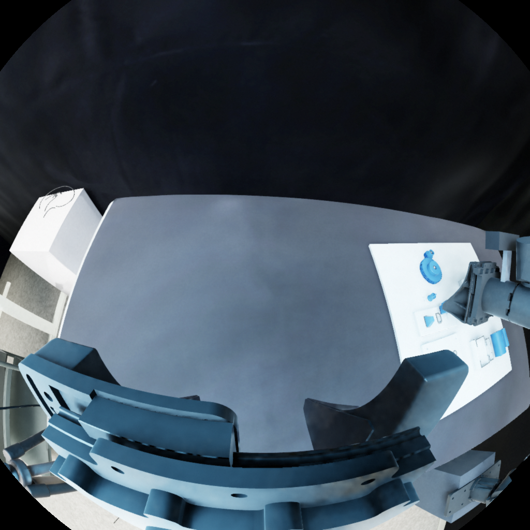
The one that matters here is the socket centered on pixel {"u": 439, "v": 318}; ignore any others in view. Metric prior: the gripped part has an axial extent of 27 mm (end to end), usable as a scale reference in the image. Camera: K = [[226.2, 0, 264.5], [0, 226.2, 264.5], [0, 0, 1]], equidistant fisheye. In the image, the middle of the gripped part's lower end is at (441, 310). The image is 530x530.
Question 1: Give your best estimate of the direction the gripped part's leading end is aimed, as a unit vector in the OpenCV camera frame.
[-0.06, 0.54, 0.84]
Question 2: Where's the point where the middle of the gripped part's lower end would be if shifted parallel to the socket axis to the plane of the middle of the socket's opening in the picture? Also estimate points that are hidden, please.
(437, 312)
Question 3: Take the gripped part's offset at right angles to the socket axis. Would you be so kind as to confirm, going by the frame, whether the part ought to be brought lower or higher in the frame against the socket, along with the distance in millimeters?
Lower, 11.9 mm
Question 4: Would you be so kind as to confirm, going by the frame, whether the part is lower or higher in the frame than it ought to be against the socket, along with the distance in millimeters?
Higher, 11.9 mm
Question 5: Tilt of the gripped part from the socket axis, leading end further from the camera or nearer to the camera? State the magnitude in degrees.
Can't tell exactly from this view: somewhere between 31° nearer and 10° further. A closer look or another angle would help.
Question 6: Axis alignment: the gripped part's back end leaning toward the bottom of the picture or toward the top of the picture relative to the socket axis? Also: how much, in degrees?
Hard to tell from this view: somewhere between 14° up and 27° down. A closer look or another angle would help.
